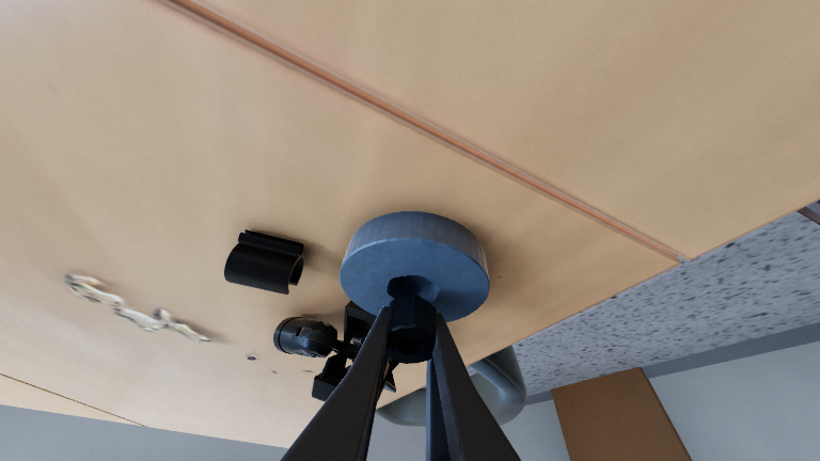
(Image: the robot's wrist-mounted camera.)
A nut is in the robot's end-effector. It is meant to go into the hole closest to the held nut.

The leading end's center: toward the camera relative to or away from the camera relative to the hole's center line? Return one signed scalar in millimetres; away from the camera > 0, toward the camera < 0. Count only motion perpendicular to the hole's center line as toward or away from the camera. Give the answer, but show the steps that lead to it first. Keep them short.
Leading end at [411, 312], hole at [412, 291]
Gap along the axis ≈ 7.5 mm
Pushed straight in, it lands at [412, 296]
Its miss has a component of 5.8 px away from the camera
Scale that way ≈ 1.25 px/mm
Offset = 5.8 / 1.25 = 4.6 mm
Final answer: 4.6

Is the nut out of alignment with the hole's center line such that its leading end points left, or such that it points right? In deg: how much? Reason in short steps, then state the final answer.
Leading end at [411, 312]
10 mm back along its center line: [410, 333]
If it were straight, that would be at [409, 336]
The difference has a component of 0.9 px right
At about 2.61 px/mm, that's 0.9 / 2.61 = 0.3 mm
Its back end leans asin(0.3 / 10) = 2° that way, so its leading end points left
Final answer: Left, 2°

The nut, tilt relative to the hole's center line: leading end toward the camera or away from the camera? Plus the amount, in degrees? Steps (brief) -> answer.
Leading end at [411, 312]
10 mm back along its center line: [410, 333]
If it were straight, that would be at [409, 336]
The difference has a component of 3.0 px toward the camera
At about 1.11 px/mm, that's 3.0 / 1.11 = 2.7 mm
Its back end leans asin(2.7 / 10) = 16° that way, so its leading end points away from the camera
Final answer: Away, 16°
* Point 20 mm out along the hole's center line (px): [408, 338]
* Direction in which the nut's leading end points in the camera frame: [0.04, -0.48, 0.88]
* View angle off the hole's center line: 58°
